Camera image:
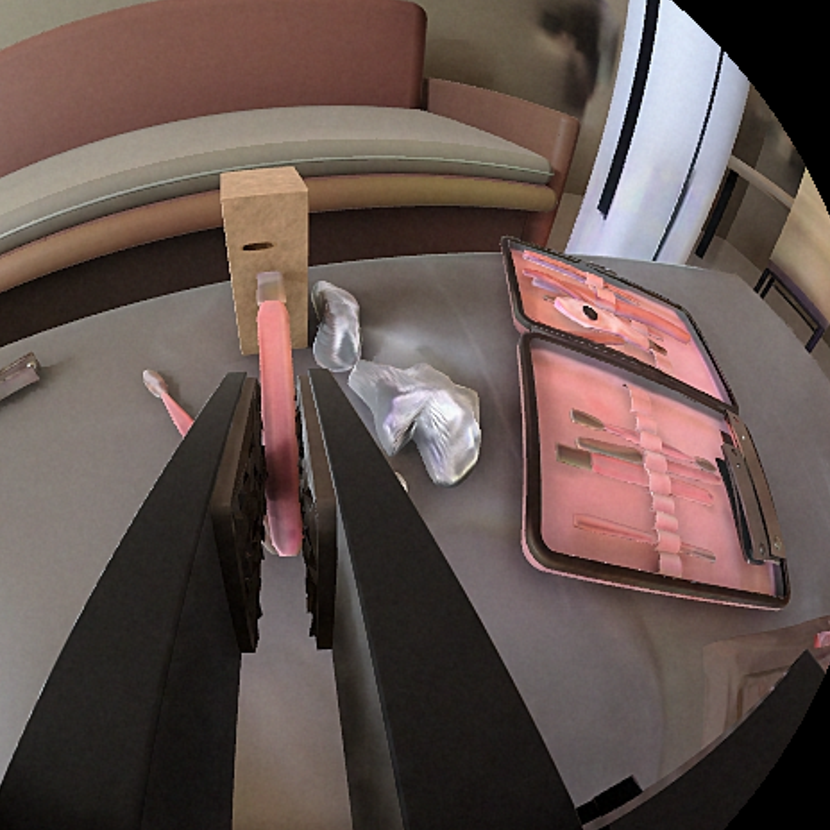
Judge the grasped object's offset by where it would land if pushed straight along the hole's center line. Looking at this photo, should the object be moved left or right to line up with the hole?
It should be moved left.
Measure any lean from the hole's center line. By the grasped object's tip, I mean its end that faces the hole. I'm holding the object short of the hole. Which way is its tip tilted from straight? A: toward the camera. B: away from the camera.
A
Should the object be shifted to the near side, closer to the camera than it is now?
Yes
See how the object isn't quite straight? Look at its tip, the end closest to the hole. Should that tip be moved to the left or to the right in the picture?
Left
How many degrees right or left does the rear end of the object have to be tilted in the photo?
6° right.
